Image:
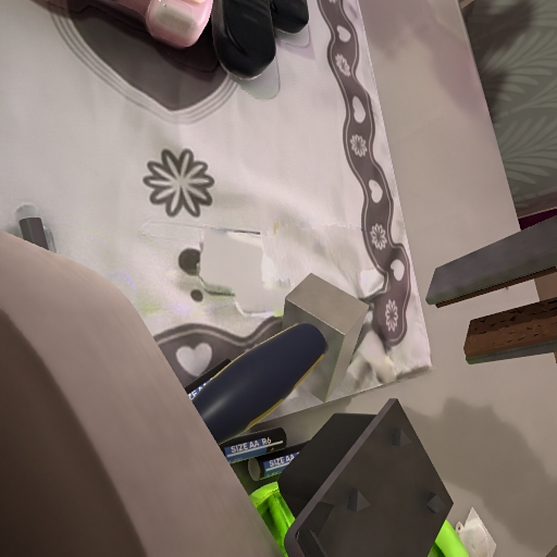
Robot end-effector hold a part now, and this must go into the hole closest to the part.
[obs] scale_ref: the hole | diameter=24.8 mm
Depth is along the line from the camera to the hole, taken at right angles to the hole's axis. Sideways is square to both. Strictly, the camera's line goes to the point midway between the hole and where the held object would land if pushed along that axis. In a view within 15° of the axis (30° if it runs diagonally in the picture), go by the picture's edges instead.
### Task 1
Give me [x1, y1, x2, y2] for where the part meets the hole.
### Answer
[170, 230, 420, 480]
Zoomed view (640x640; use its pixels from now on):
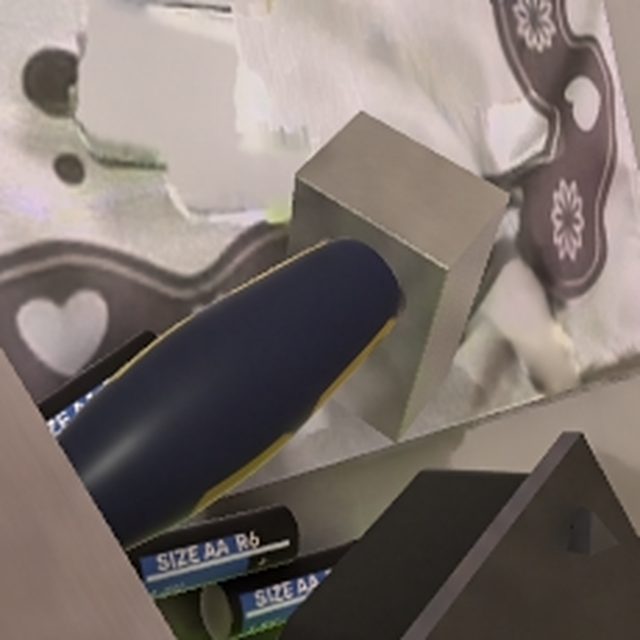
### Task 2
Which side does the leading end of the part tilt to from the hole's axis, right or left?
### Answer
Right
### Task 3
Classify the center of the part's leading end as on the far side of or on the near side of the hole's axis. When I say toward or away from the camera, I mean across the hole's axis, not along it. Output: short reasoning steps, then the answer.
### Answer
Leading end at [369, 276], hole at [359, 279]
Gap along the axis ≈ 9.5 mm
Pushed straight in, it lands at [393, 247]
Its miss has a component of 46.8 px to the near side
Scale that way ≈ 2.5 px/mm
Offset = 46.8 / 2.5 = 18.7 mm
Final answer: Near side
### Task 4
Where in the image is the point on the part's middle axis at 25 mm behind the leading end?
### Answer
[284, 341]
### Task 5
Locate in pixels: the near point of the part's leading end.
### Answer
[387, 255]
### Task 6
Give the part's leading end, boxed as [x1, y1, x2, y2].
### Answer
[333, 233, 406, 317]
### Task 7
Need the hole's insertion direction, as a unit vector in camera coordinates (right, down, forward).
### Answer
[0.61, -0.55, 0.58]
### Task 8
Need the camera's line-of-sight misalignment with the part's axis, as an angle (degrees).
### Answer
56
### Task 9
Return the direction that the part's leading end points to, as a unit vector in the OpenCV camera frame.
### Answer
[0.70, -0.43, 0.57]
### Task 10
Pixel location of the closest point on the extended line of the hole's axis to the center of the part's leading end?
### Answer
[335, 306]
